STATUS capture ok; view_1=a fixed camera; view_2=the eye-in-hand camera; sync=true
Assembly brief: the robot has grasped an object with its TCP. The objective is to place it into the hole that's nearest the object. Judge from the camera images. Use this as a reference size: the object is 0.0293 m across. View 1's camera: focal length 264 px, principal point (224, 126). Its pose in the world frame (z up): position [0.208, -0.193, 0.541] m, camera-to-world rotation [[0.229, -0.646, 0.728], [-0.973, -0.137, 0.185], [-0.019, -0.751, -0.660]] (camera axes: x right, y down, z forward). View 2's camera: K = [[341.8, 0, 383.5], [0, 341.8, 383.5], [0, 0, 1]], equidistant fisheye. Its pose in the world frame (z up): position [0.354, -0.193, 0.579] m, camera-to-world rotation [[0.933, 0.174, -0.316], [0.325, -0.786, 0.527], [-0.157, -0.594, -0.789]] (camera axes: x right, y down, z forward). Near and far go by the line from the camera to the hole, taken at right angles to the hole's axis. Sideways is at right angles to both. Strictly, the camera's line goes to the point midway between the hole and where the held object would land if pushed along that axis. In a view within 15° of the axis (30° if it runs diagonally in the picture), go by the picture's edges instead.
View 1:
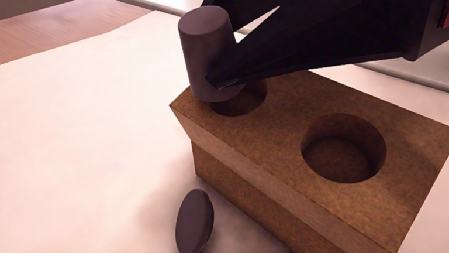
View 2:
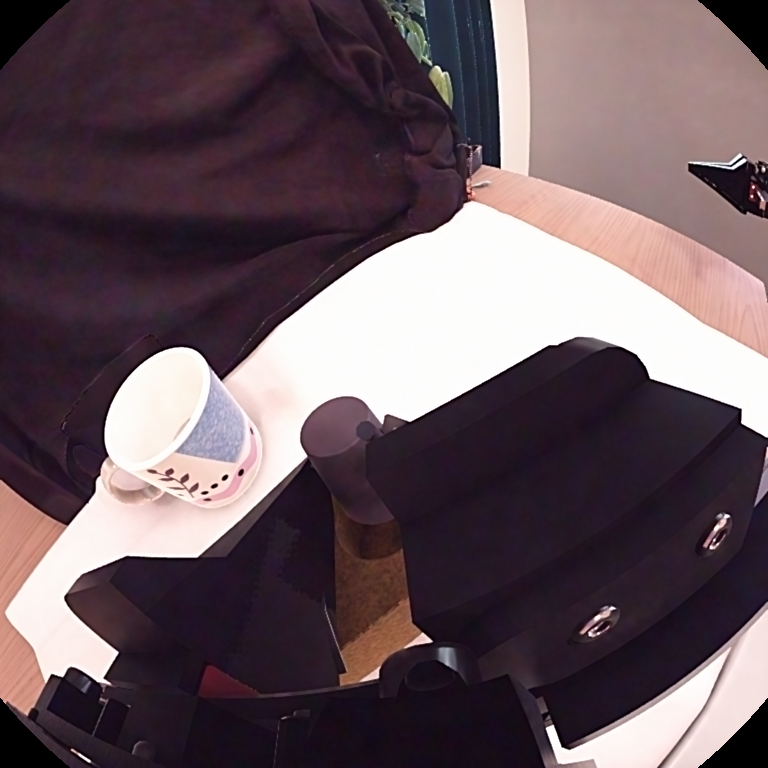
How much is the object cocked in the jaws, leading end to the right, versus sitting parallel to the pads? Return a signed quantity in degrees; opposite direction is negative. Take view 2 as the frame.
-6
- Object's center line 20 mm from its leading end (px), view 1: (209, 48)
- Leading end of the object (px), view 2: (377, 485)
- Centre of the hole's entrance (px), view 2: (377, 515)
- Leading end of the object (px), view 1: (218, 80)
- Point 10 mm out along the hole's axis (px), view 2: (365, 502)

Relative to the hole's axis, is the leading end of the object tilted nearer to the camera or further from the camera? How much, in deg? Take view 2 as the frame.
4 deg further

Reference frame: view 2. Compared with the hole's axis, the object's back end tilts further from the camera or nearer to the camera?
Nearer
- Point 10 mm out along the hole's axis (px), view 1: (232, 77)

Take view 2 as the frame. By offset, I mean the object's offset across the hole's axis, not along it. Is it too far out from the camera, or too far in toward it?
Too far out from the camera, 4.5 mm.

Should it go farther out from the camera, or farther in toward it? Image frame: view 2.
Farther in toward the camera, 4.5 mm.
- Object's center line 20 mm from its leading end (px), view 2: (354, 453)
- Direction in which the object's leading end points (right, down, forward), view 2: [0.34, 0.69, 0.64]
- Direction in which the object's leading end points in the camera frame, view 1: [0.17, 0.59, 0.79]
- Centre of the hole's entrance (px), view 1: (236, 90)
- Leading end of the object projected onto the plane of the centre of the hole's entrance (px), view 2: (385, 496)
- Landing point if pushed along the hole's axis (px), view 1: (221, 90)

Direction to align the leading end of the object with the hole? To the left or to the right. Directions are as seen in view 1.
Right

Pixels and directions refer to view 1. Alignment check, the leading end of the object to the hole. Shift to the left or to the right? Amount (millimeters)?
7.4 mm right
